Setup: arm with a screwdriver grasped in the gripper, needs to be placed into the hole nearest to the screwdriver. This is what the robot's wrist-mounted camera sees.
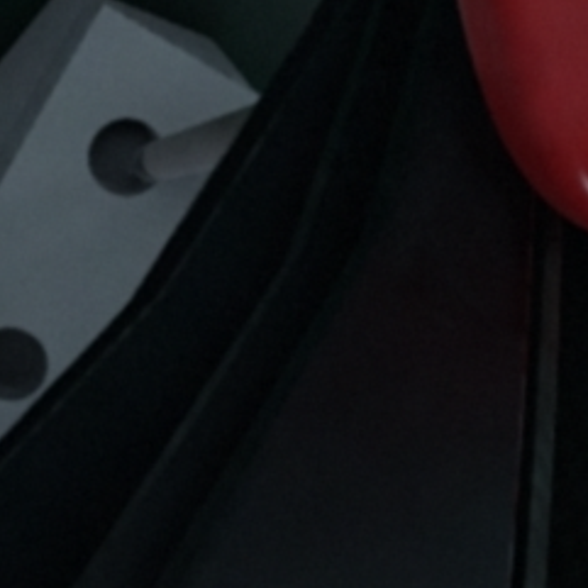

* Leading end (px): [134, 167]
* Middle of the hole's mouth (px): [127, 157]
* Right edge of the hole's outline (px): [166, 156]
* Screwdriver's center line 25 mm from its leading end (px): [189, 149]
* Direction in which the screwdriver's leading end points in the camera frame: [-0.37, 0.18, 0.91]

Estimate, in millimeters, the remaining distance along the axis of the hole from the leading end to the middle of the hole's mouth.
Can't tell exactly from nearly end-on: roughly 0 to 16 mm. A side view would settle it.
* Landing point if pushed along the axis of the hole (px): [129, 161]

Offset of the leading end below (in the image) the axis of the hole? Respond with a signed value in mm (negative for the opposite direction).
0.6

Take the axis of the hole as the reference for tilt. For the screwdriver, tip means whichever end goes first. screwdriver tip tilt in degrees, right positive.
-7

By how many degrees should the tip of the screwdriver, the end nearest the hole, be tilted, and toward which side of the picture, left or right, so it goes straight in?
7° to the right

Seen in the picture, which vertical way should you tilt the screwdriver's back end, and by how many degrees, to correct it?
Down, 11°

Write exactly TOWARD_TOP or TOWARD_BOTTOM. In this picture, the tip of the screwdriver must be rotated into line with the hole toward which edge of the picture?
TOWARD_TOP
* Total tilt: 13°
